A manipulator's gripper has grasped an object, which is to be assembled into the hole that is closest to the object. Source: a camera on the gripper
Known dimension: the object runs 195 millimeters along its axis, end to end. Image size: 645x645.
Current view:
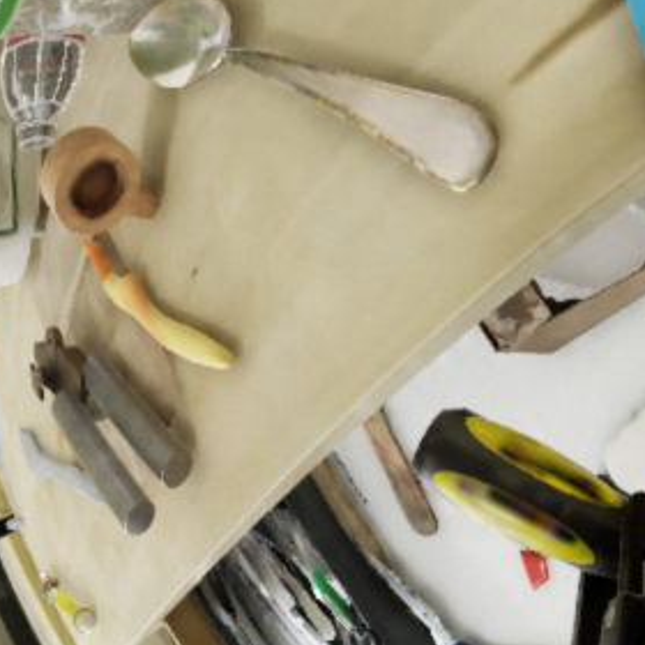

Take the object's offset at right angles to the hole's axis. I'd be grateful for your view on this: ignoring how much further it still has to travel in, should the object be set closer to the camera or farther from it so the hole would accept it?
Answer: closer

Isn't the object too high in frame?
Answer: Yes

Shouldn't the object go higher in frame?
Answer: No

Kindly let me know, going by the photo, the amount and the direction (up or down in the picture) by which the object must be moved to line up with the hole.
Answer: Down, 15.1 mm

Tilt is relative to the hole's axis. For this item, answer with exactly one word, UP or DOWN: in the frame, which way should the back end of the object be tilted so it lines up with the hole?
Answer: DOWN

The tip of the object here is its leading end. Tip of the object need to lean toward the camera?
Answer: No

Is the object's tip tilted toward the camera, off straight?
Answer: Yes.
